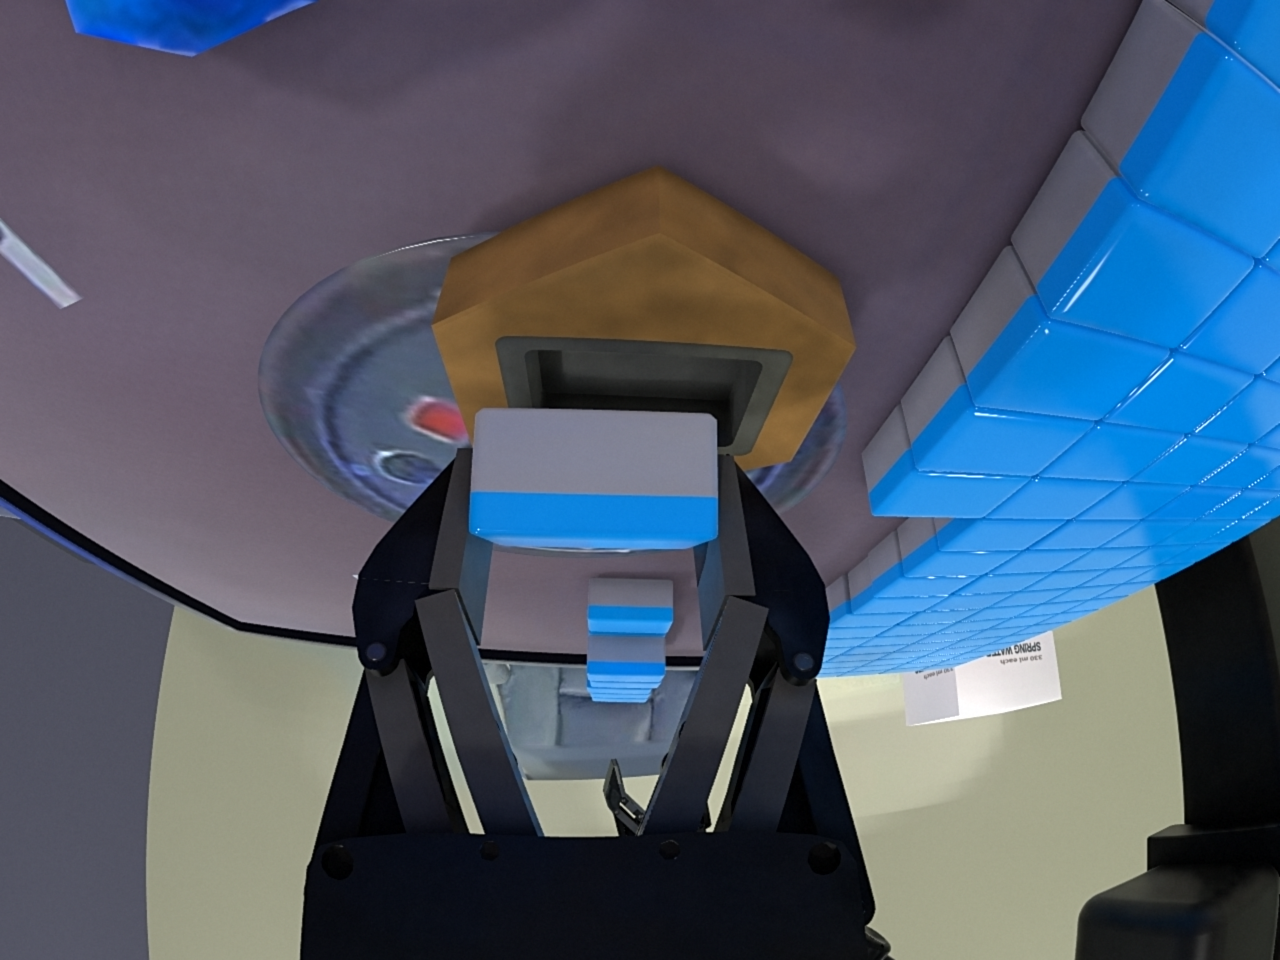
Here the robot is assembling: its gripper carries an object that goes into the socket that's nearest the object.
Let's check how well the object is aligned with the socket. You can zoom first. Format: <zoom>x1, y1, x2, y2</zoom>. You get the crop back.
<zoom>310, 150, 850, 690</zoom>
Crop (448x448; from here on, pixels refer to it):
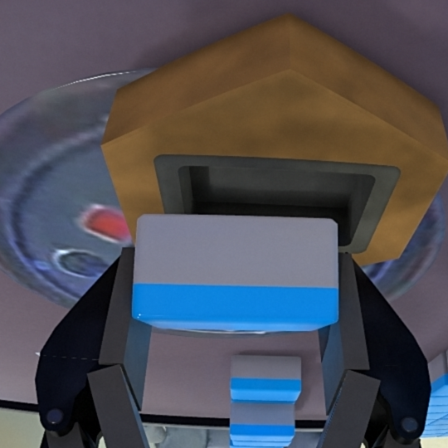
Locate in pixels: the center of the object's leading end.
(237, 232)
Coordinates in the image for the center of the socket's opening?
(273, 210)
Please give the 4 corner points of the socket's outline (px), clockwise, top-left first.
(177, 165), (377, 175), (349, 246), (188, 240)
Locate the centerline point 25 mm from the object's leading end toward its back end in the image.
(235, 320)
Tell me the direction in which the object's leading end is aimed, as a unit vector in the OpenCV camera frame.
[0.01, -0.99, 0.17]
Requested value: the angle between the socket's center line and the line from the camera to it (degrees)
56 degrees
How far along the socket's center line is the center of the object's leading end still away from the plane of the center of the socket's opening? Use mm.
11.8 mm
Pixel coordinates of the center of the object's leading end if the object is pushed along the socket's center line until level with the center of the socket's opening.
(239, 198)
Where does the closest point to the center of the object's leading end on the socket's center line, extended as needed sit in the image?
(273, 243)
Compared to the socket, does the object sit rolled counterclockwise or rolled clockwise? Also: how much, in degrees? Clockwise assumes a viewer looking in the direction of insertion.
Clockwise, 1 degree
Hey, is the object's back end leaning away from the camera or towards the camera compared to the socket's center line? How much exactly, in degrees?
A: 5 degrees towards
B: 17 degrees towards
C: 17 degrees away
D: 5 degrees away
C
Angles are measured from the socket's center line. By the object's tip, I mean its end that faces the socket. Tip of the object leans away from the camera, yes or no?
No
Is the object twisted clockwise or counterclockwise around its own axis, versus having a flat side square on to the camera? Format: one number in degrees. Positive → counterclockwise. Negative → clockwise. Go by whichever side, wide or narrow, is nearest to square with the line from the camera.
0
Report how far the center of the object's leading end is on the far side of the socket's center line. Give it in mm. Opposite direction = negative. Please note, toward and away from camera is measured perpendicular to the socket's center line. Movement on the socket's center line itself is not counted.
-5.6
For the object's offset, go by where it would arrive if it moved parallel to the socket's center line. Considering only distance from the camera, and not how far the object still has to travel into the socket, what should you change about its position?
Move it farther from the camera
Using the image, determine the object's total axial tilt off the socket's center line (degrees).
17 degrees
